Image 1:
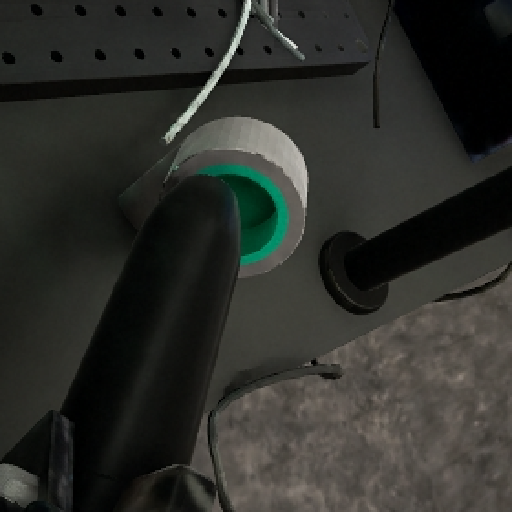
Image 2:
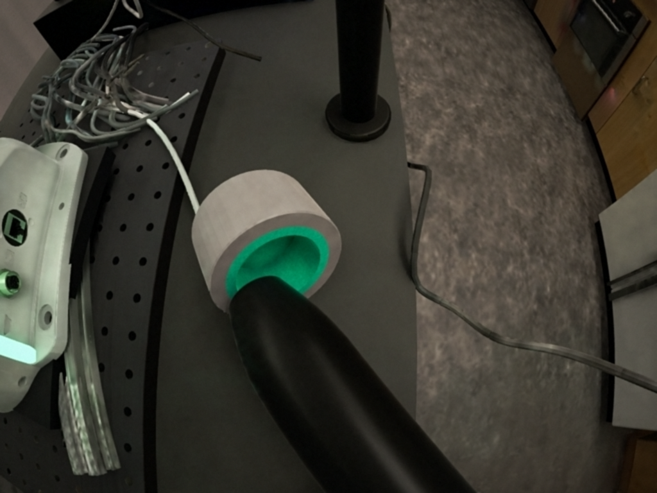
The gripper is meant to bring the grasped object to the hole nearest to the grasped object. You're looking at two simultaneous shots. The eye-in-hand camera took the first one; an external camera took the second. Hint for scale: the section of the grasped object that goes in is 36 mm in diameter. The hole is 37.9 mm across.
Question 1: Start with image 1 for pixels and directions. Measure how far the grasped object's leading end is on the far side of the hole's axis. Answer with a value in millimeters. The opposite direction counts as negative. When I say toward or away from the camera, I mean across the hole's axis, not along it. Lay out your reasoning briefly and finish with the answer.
Image 1: leading end at [206, 198], hole at [230, 216]
Image 2: leading end at [254, 294], hole at [279, 272]
Let g be the gap along the axis, d the offset away from image 1's camera, and s the offset to the right in image 1
s ≈ -11.3 mm
In image 1 it looks -4.7 mm out along the axis: 0.49 g + 0.87 d + 0.03 s = -4.7
In image 2 it looks 2.8 mm out along the axis: 0.78 g + 0.53 d - 0.32 s = 2.8
Solving: g = 3.8 mm, d = -7.2 mm
Answer: -7.2

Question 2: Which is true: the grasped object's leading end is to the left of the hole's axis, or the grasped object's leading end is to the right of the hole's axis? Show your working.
Leading end at [206, 198], hole at [230, 216]
Gap along the axis ≈ 4.0 mm
Pushed straight in, it lands at [207, 193]
Its miss has a component of 28.3 px left
Scale that way ≈ 2.51 px/mm
Offset = 28.3 / 2.51 = 11.3 mm
Answer: Left

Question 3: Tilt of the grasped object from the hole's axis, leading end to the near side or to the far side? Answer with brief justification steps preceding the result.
If it were straight, the grasped object would be seen about 29° from end-on
It's seen about 39° from end-on
Its rear end leans 39 - 29 = 10° to the far side, so its leading end points to the near side
Answer: Near side

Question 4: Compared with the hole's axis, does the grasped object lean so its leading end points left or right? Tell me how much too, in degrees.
Right, 1 deg
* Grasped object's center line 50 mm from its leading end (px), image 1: [176, 284]
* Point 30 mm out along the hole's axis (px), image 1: [220, 255]
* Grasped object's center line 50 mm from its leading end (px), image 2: [326, 399]
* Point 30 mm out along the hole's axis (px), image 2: [313, 328]
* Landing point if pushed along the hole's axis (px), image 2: [251, 288]
